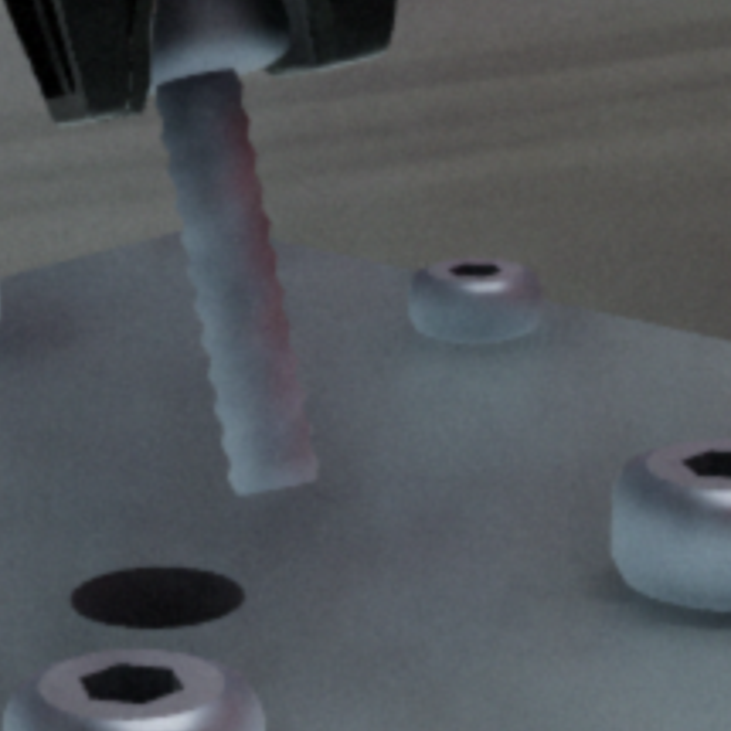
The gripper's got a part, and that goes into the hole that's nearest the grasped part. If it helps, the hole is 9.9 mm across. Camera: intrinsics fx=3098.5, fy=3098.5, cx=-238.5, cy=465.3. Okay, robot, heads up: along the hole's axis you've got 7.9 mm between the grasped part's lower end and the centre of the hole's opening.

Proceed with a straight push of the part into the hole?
Not yet. Tilt the part's top 10 degrees to the right and 17 degrees toward the viewer, pivoting on its bottom. Shift the part 6.8 mm to the left and 4.2 mm away from the viewer. Then slide it straight in.
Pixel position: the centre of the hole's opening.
[156, 597]
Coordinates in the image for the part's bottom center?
[276, 487]
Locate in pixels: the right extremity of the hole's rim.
[245, 595]
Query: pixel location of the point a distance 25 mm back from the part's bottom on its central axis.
[188, 42]
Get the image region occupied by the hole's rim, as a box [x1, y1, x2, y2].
[70, 566, 245, 629]
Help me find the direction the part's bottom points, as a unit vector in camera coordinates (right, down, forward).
[0.19, 0.98, -0.01]
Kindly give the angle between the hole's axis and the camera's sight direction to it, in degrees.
69 degrees
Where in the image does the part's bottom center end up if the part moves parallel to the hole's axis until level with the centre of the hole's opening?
[279, 621]
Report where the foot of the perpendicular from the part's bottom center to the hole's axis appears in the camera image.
[152, 466]
